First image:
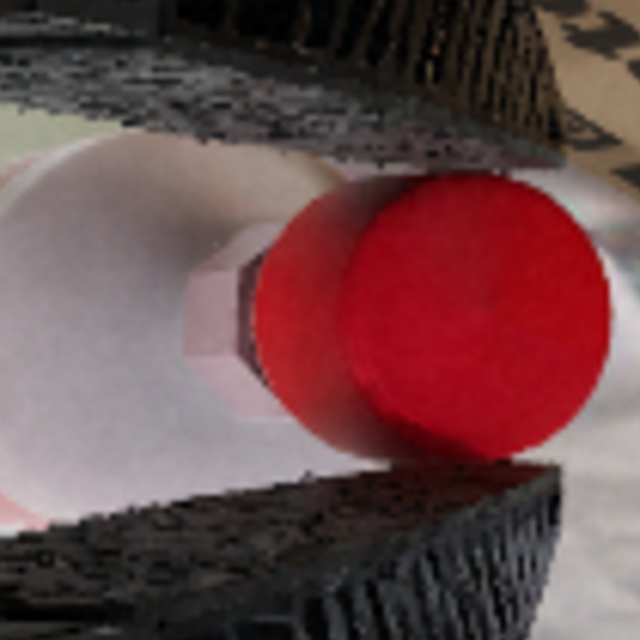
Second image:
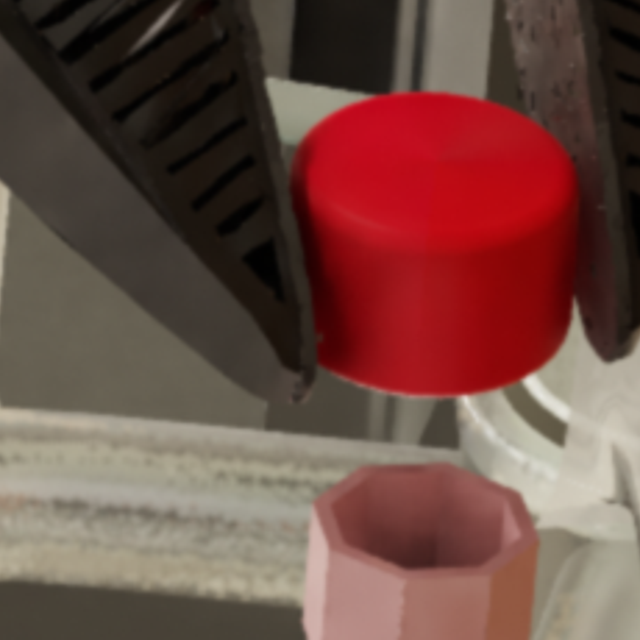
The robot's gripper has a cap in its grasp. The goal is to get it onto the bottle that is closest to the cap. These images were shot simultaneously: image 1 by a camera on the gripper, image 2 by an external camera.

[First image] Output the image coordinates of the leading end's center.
(390, 319)
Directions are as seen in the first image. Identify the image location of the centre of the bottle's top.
(341, 317)
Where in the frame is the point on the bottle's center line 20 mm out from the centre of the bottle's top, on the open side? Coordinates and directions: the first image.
(444, 309)
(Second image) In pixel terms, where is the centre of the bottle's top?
(427, 520)
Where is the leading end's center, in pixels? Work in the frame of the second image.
(423, 321)
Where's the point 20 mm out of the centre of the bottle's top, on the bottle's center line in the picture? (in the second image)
(444, 309)
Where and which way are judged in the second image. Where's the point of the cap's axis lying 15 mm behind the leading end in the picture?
(436, 167)
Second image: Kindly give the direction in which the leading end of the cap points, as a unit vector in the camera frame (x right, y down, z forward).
[-0.09, 0.82, 0.57]
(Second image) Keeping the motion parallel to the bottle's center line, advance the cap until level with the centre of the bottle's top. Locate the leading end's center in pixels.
(408, 500)
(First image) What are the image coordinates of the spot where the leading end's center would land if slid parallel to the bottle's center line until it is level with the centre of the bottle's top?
(304, 325)
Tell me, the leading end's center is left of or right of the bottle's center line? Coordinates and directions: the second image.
Left
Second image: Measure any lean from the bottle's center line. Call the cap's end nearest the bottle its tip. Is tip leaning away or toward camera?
away
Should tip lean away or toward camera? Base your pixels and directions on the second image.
toward
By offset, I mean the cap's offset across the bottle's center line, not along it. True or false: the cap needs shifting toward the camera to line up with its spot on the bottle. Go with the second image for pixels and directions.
True
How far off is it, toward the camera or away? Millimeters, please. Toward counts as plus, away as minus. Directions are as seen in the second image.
-3 mm
